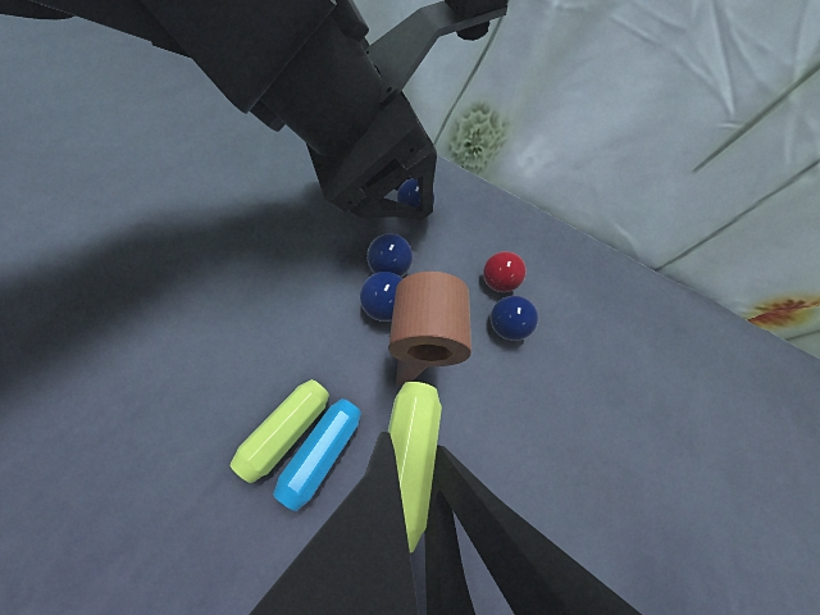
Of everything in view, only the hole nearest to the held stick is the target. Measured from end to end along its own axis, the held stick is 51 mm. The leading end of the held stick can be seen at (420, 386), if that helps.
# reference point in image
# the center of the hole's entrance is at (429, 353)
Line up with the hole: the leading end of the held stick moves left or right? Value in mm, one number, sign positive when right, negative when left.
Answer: 3.1
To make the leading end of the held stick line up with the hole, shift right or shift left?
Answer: Right
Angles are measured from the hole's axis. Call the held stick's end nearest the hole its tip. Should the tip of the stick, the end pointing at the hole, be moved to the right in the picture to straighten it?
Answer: No
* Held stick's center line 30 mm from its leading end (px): (406, 469)
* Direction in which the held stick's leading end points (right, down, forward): [0.19, -0.84, 0.50]
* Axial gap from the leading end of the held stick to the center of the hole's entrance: 16.0 mm
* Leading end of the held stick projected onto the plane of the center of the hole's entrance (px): (422, 350)
